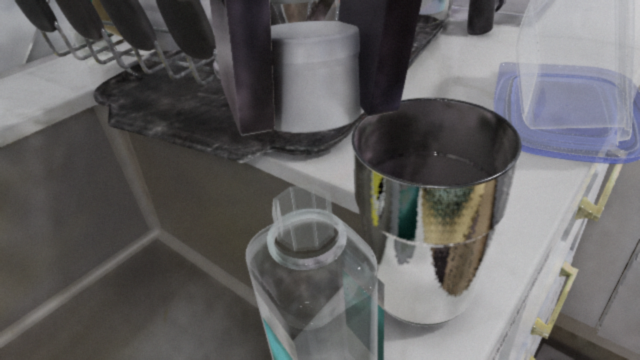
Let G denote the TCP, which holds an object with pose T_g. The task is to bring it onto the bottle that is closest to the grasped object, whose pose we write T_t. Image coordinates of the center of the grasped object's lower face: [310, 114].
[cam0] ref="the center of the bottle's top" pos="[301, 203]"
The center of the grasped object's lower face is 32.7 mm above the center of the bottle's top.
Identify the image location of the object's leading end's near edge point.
[314, 132]
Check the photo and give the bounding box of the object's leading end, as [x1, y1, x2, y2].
[259, 99, 361, 133]
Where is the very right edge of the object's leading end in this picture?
[360, 110]
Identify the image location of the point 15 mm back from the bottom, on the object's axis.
[305, 47]
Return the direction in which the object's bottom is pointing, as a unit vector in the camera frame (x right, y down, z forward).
[0.06, 0.89, 0.46]
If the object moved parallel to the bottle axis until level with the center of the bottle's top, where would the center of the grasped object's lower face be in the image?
[321, 220]
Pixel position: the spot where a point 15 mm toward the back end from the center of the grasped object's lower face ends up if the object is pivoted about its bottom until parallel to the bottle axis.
[303, 51]
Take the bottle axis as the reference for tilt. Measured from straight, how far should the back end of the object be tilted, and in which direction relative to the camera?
10°, toward the camera
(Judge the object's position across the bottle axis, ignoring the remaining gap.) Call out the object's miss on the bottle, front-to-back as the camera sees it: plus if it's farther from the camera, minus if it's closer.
-8.1 mm
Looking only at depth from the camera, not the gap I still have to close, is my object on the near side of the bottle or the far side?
It's on the near side.
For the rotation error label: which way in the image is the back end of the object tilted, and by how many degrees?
Right, 2°
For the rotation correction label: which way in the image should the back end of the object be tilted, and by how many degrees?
Left, 2°
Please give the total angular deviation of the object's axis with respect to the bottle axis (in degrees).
10°
